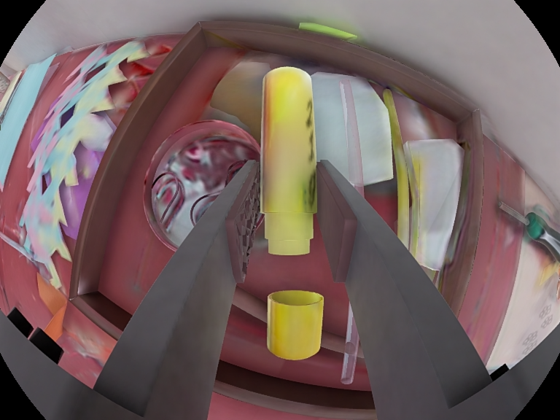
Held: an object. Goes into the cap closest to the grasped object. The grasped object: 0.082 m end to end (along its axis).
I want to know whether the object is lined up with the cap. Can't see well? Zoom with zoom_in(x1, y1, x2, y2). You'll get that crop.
zoom_in(110, 100, 390, 380)
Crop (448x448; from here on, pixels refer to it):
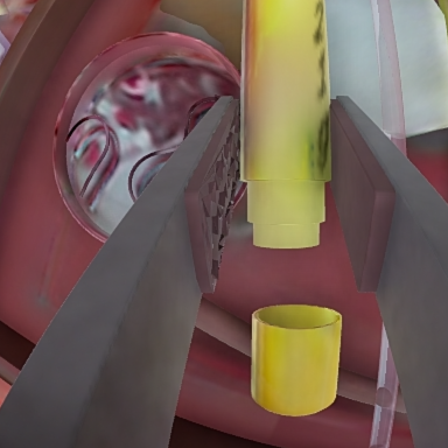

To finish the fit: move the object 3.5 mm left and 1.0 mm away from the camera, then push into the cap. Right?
Not yet. That move goes the wrong way. Swing the object's back end 2.5° away from the camera, pivoting on its leading end. Shift the object 3.5 mm right and 1.0 mm away from the camera. Then slide it straight in.
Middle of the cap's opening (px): (297, 316)
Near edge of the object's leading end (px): (285, 248)
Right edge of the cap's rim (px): (336, 316)
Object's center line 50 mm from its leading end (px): (284, 59)
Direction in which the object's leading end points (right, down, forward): [0.00, 1.00, -0.06]
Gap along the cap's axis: 20.0 mm
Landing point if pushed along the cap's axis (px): (284, 316)
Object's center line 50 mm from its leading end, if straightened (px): (289, 62)
